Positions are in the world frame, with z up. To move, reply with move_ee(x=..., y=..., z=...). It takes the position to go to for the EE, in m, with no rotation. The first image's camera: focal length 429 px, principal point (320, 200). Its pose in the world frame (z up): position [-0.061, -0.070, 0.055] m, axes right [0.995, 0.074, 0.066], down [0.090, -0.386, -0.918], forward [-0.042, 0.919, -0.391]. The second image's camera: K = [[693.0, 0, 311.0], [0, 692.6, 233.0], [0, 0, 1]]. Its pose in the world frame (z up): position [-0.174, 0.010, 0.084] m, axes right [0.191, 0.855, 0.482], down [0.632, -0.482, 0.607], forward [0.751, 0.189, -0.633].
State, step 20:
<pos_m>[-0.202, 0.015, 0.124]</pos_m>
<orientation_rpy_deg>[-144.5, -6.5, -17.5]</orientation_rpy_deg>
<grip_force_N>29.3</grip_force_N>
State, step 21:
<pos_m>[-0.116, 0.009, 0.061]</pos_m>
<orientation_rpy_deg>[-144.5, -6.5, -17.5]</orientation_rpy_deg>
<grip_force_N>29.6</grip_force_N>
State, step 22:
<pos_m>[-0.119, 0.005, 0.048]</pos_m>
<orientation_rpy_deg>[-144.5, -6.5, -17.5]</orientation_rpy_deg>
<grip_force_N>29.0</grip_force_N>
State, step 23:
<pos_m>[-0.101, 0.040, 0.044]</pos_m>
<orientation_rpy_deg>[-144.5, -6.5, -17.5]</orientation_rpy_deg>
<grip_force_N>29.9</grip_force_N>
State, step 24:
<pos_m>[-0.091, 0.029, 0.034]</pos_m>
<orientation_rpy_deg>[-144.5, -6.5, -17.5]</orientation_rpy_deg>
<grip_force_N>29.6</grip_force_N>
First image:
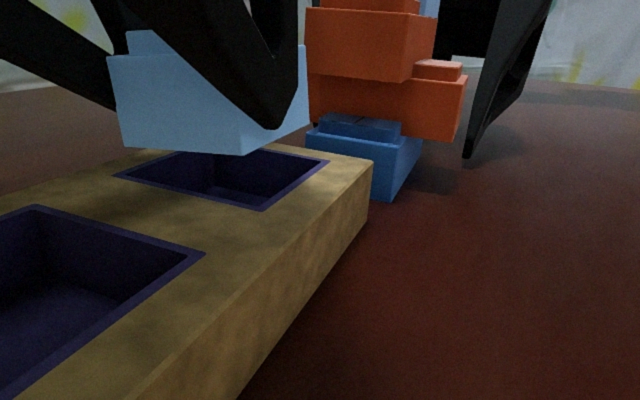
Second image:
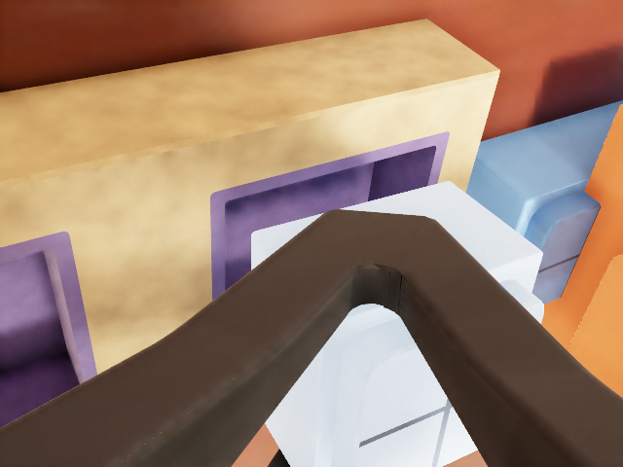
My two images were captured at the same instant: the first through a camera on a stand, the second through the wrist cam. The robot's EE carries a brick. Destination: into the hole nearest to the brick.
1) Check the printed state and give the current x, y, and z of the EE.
[-0.091, 0.029, 0.034]
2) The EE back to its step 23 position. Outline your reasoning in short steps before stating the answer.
Now at [-0.091, 0.029, 0.034]
Move by [-0.010, 0.011, 0.010]
x: -0.091 - 0.010 = -0.101
y: 0.029 + 0.011 = 0.040
z: 0.034 + 0.010 = 0.044
So: move_ee(x=-0.101, y=0.040, z=0.044)
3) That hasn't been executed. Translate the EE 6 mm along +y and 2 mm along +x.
move_ee(x=-0.089, y=0.035, z=0.034)
